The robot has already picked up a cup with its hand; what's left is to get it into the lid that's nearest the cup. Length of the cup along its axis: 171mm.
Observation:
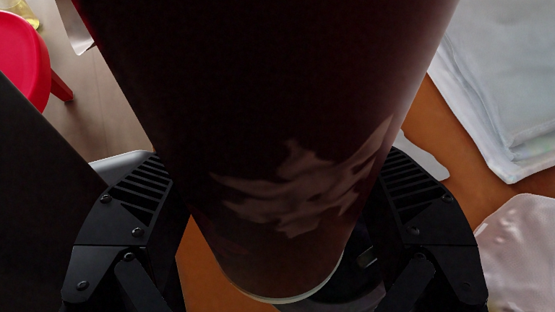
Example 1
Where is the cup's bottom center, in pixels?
(278, 241)

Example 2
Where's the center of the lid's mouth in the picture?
(328, 235)

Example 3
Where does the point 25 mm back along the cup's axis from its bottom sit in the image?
(277, 218)

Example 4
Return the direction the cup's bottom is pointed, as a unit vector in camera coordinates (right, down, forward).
[0.02, 0.58, 0.81]

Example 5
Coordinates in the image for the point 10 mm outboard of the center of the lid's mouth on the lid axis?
(330, 229)

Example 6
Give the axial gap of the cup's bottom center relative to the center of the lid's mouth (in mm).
7.3

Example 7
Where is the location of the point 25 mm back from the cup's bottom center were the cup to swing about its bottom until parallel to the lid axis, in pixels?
(278, 226)

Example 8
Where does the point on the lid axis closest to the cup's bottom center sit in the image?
(329, 231)

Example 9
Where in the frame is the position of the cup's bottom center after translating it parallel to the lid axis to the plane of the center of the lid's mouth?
(278, 244)

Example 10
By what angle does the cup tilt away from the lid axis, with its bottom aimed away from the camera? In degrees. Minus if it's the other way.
-8

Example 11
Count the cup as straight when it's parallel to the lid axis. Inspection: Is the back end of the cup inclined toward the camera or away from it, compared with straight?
The back end is inclined 8° away from the camera.

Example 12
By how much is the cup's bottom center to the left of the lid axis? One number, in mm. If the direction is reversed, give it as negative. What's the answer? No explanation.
+24.6

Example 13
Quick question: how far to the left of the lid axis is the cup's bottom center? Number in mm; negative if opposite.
+24.6

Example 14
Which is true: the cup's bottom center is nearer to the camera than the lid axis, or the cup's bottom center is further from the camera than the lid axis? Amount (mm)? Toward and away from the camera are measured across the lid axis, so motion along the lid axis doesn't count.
11.9 mm nearer
